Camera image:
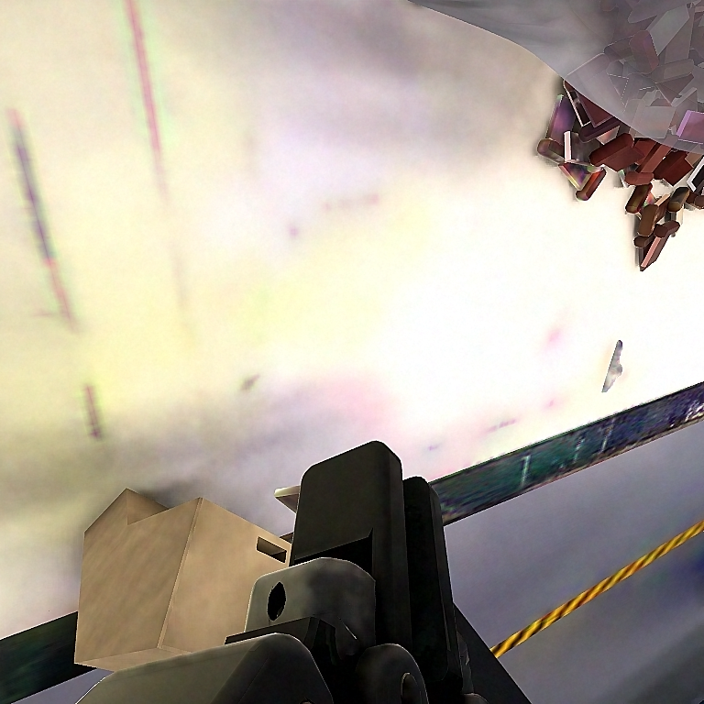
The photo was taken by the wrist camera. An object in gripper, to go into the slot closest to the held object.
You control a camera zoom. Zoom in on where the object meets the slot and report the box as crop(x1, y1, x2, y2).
crop(140, 410, 320, 590)
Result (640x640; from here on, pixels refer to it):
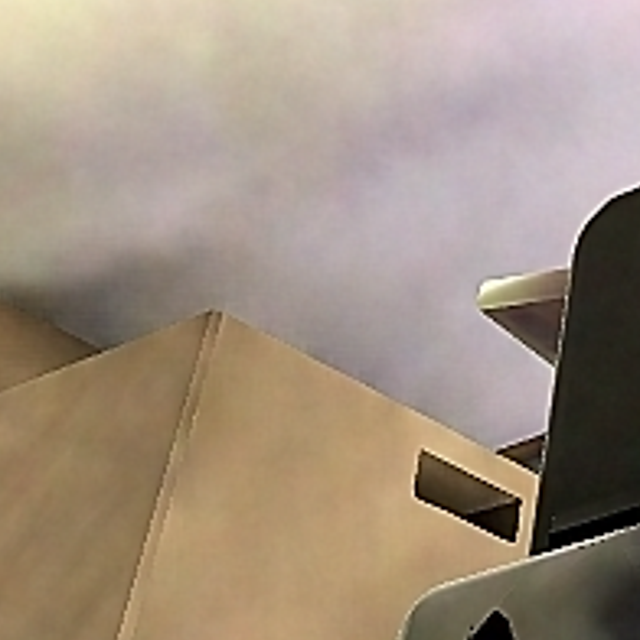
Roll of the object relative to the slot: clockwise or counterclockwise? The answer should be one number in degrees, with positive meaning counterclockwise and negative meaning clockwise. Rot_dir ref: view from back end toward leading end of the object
-5
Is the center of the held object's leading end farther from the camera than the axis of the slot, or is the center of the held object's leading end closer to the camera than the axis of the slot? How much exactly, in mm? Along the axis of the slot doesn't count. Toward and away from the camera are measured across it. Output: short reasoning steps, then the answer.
Leading end at [524, 330], slot at [469, 497]
Gap along the axis ≈ 16.5 mm
Pushed straight in, it lands at [356, 387]
Its miss has a component of 87.8 px closer to the camera
Scale that way ≈ 9.62 px/mm
Offset = 87.8 / 9.62 = 9.1 mm
So: Closer, 9.1 mm
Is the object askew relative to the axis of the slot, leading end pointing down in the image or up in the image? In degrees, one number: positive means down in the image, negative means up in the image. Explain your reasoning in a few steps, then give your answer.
Leading end at [524, 330]
10 mm back along its center line: [636, 315]
If it were straight, that would be at [636, 293]
The difference has a component of 21.3 px down in the image
At about 15.56 px/mm, that's 21.3 / 15.56 = 1.4 mm
Its back end leans asin(1.4 / 10) = 8° that way, so its leading end points up in the image
So: -8
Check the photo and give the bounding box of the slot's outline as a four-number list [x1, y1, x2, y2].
[412, 448, 521, 544]
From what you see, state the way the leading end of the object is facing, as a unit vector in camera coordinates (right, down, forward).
[-0.82, 0.28, 0.50]
